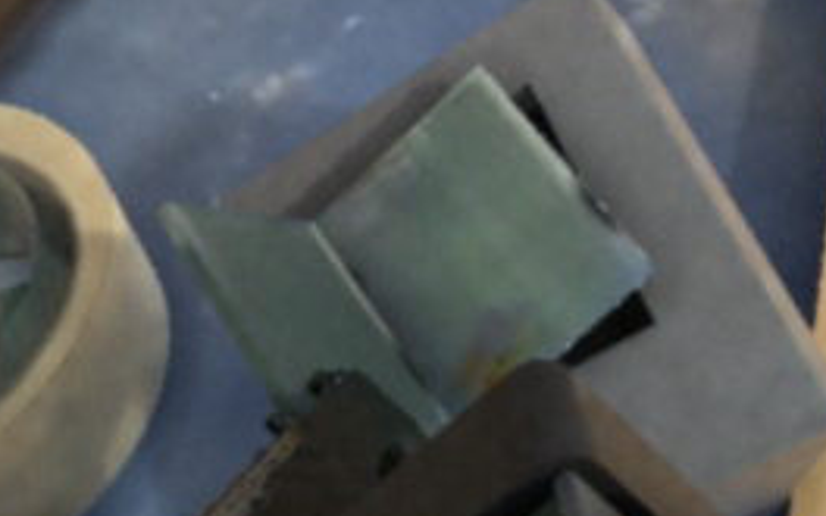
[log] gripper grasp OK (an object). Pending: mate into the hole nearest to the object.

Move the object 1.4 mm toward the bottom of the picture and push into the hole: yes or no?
No. Swing the object's tail end 2.4° toward the top of the picture and 4.4° away from the viewer, pivoting on its leading end. Twist it 12.1° clockwise, as seen from its tail end. Then make that move, and push it straight in.
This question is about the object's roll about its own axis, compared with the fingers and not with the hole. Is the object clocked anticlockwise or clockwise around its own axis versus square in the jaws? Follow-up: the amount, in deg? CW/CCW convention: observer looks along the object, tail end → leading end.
Anticlockwise, 1.2°
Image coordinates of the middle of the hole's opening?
[480, 259]
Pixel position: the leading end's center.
[471, 248]
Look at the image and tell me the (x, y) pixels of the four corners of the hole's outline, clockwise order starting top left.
[334, 206], [529, 83], [655, 323], [427, 446]
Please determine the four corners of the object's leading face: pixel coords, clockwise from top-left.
[310, 230], [483, 67], [657, 269], [458, 445]
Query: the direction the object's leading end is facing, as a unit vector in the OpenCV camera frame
[0.35, 0.22, 0.91]
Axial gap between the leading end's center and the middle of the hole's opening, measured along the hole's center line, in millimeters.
4.5 mm
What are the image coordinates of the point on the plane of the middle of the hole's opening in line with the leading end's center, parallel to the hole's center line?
[482, 251]
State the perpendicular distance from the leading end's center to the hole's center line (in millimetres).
1.4 mm
